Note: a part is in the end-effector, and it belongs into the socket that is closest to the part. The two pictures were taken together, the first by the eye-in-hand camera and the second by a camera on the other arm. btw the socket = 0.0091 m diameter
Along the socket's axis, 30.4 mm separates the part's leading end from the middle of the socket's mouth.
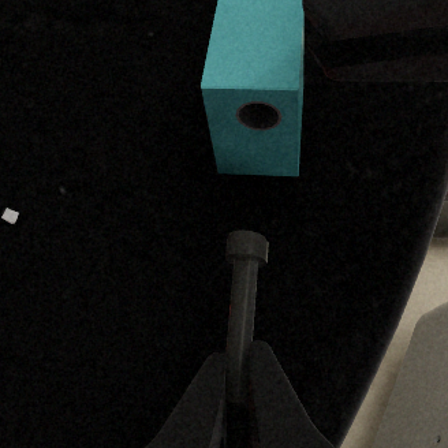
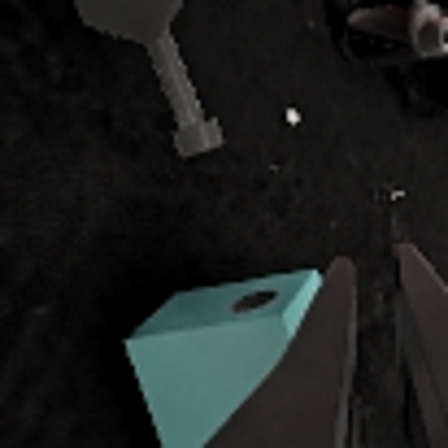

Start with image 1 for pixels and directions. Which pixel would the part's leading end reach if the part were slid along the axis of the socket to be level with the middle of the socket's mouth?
(260, 116)
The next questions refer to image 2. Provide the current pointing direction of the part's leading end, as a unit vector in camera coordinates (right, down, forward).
[0.34, 0.93, 0.15]
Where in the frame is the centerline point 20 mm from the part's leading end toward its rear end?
(162, 48)
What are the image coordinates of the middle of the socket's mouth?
(254, 300)
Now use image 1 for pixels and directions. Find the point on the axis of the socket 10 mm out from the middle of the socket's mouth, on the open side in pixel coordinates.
(254, 152)
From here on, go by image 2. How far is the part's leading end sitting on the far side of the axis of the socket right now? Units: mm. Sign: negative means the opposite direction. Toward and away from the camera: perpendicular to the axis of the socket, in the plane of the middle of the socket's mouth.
-0.2
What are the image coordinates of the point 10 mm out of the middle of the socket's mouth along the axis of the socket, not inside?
(239, 252)
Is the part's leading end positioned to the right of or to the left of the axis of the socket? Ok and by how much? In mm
Left, 0.4 mm
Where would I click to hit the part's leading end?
(204, 151)
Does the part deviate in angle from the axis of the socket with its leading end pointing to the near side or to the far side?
Near side
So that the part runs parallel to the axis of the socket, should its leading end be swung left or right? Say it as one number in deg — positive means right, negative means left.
-4
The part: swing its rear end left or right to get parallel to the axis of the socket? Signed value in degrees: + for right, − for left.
+4
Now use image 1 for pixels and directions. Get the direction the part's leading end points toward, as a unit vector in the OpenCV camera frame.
[0.07, -0.91, 0.41]
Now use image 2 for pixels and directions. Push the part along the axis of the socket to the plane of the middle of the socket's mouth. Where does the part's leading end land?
(252, 301)
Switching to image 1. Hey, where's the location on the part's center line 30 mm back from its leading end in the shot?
(234, 387)
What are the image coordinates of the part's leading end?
(248, 236)
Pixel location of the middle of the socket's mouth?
(258, 116)
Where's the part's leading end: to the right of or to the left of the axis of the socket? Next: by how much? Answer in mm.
Right, 0.4 mm
